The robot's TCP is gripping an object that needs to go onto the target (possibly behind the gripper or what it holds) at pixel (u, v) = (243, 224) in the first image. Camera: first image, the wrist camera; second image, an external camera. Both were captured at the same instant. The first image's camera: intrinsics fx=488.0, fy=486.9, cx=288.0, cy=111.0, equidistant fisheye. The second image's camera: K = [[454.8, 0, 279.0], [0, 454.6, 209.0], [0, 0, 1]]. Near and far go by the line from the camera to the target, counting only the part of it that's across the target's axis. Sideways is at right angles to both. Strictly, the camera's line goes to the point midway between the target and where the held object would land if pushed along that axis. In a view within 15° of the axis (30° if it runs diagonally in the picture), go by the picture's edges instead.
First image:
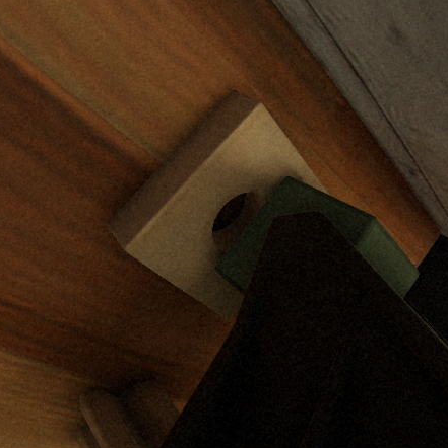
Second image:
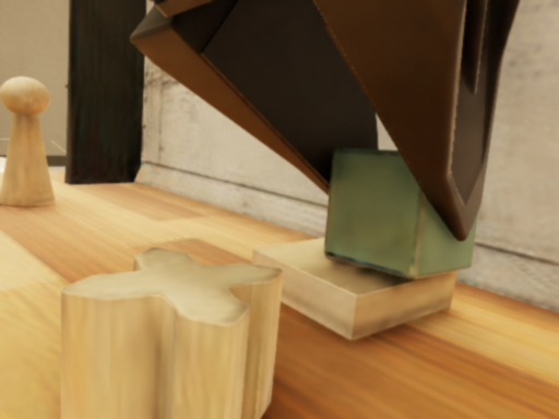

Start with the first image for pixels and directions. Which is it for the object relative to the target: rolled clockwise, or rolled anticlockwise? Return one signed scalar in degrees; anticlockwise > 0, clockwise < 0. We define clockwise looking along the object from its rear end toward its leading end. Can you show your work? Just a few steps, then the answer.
Across its leading end, its midline runs from (246, 292) to (314, 203)
Matched to the target, that would run from (245, 292) to (315, 204)
So it's rolled about 2° anticlockwise
So: +2

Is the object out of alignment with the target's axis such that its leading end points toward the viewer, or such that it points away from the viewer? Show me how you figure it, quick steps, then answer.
Leading end at (281, 248)
10 mm back along its center line: (306, 264)
If it were straight, that would be at (306, 267)
The difference has a component of 1.7 px toward the viewer
At about 2.41 px/mm, that's 1.7 / 2.41 = 0.7 mm
Its rear end leans asin(0.7 / 10) = 4° that way, so its leading end points away from the viewer
So: away

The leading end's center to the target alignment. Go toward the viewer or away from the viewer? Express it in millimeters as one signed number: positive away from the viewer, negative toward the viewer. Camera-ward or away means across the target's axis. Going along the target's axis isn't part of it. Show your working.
The first image: leading end at (281, 248), target at (243, 224)
The second image: leading end at (396, 262), target at (354, 257)
Let g be the gap along the axis, d the offset away from the first image's camera, and s the offset downward in the first image
s ≈ -1.2 mm
In the first image it looks 11.2 mm out along the axis: 0.71 g + 0.7 d + 0.01 s = 11.2
In the second image it looks 0.4 mm out along the axis: 0.96 g - 0.17 d - 0.22 s = 0.4
Solving: g = 2.5 mm, d = 13.5 mm
So: -13.5

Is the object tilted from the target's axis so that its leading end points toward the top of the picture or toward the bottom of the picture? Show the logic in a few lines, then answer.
Leading end at (281, 248)
10 mm back along its center line: (306, 264)
If it were straight, that would be at (306, 267)
The difference has a component of 2.4 px toward the top of the picture
At about 4.12 px/mm, that's 2.4 / 4.12 = 0.6 mm
Its rear end leans asin(0.6 / 10) = 3° that way, so its leading end points toward the bottom of the picture
So: down
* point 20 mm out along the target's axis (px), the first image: (296, 266)
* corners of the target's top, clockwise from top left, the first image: (261, 101), (336, 200), (231, 320), (123, 251)
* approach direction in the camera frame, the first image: [-0.61, -0.29, 0.74]
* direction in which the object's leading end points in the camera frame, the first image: [-0.61, -0.20, 0.76]
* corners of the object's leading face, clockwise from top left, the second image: (321, 255), (383, 248), (472, 269), (414, 281)
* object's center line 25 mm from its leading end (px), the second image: (406, 171)
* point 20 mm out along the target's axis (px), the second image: (362, 191)
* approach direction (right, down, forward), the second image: [-0.09, 0.98, 0.19]
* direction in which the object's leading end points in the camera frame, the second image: [-0.08, 0.99, 0.10]
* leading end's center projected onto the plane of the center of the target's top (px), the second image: (395, 270)
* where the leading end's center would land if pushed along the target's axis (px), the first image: (275, 243)

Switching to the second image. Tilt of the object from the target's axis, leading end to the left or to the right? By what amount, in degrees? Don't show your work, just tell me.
right, 1°

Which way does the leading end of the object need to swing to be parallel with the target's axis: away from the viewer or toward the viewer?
away
